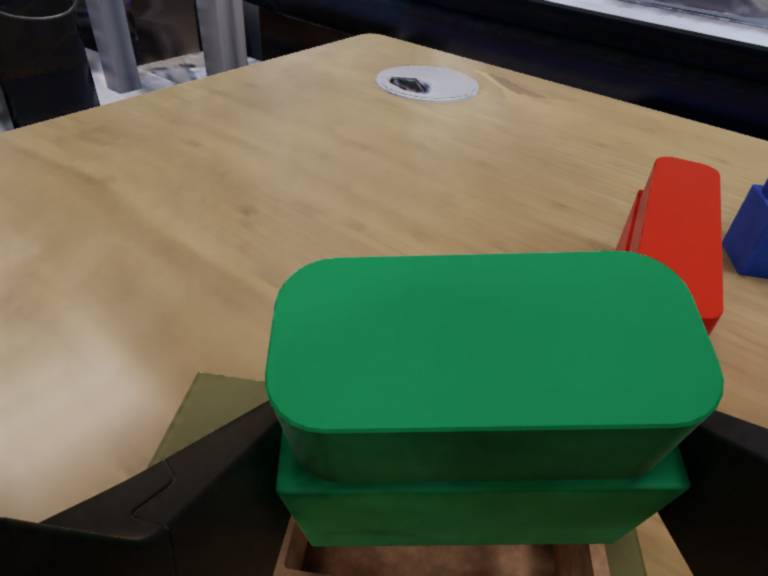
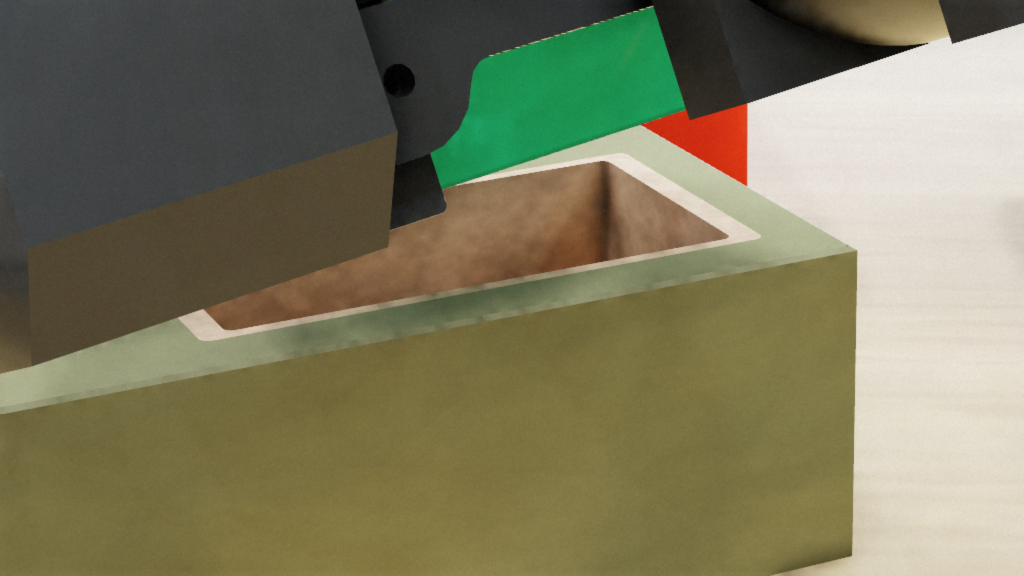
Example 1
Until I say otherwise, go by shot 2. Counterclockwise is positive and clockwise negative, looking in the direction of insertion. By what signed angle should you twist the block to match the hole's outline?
-7.7°
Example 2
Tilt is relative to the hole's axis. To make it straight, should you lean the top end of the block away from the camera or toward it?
away
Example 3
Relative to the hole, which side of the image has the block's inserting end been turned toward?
Left
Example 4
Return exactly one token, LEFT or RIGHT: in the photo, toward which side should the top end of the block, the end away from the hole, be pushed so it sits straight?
LEFT
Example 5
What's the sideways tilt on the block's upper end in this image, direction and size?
Right, 2.6°
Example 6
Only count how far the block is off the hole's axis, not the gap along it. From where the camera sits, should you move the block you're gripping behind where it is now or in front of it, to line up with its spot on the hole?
In front
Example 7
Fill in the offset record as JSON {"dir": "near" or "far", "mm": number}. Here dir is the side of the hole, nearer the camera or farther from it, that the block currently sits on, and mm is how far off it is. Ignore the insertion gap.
{"dir": "far", "mm": 1.9}
